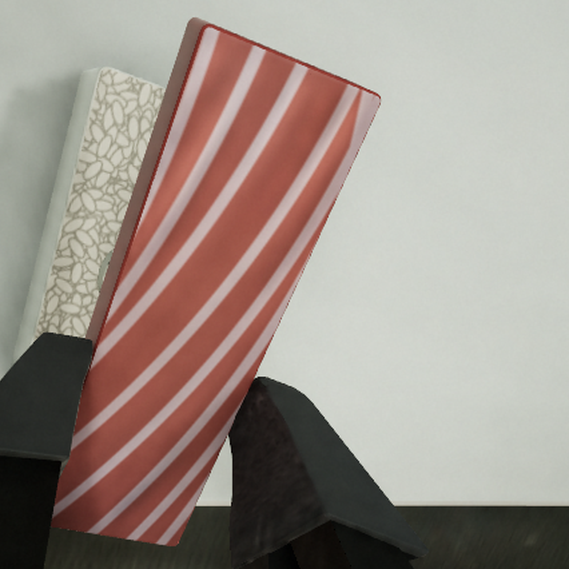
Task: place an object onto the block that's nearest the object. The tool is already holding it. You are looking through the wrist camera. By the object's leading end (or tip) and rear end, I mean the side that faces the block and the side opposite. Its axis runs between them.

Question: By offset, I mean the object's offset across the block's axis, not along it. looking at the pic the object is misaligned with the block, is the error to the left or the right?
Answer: to the left
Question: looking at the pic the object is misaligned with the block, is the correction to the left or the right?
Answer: to the right
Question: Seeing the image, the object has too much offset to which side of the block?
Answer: The left
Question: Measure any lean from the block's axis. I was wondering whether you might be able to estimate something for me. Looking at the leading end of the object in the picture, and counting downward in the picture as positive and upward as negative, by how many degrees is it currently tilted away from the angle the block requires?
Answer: -10°
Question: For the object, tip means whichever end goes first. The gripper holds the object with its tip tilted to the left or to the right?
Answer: The tip is tilted to the right.
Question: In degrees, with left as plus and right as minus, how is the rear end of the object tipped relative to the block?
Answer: +6°
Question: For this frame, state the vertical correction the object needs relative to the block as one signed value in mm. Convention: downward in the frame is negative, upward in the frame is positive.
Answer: -3.6 mm
